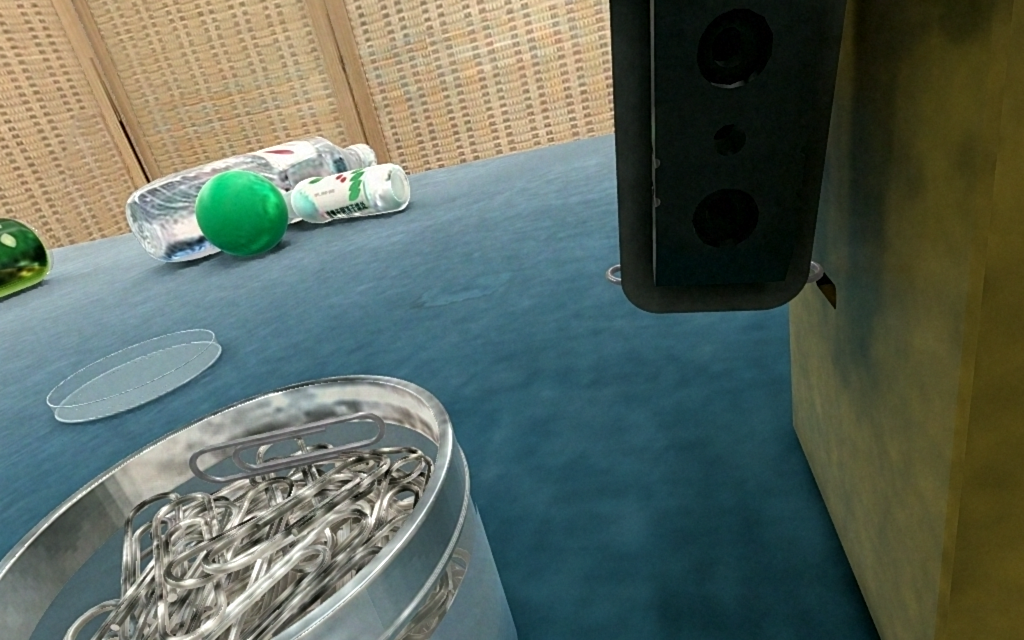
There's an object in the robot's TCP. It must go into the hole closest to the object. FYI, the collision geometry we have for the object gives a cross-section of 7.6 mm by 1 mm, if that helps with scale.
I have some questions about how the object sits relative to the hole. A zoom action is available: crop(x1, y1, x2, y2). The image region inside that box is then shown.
crop(760, 190, 910, 340)
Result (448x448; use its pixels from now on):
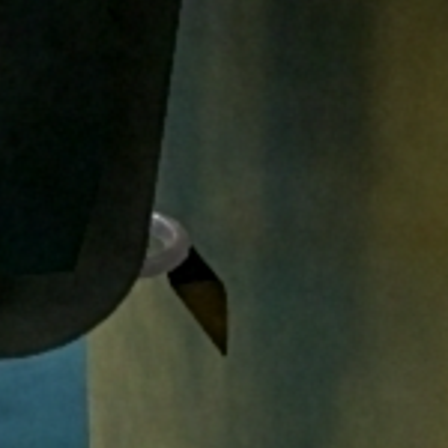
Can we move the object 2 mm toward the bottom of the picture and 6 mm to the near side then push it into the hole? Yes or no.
No. That move goes the wrong way. Tilt the object's back end 6° toward the bottom of the picture and 4° to the far side, pivoting on its leading end. Turn it 4° counterclockwise, as seen from its back end. Shift the object 2 mm toward the bottom of the picture and 6 mm to the far side. Then guide it straight in.
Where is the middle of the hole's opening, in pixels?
[195, 284]
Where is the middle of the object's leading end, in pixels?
[186, 236]
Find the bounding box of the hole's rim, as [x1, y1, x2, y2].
[165, 221, 228, 354]
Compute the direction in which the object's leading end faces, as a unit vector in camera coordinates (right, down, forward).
[0.98, -0.02, -0.20]
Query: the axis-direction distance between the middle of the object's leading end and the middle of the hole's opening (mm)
1 mm
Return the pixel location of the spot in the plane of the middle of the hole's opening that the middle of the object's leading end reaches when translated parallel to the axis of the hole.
[223, 232]
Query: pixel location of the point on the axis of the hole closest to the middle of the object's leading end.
[161, 289]
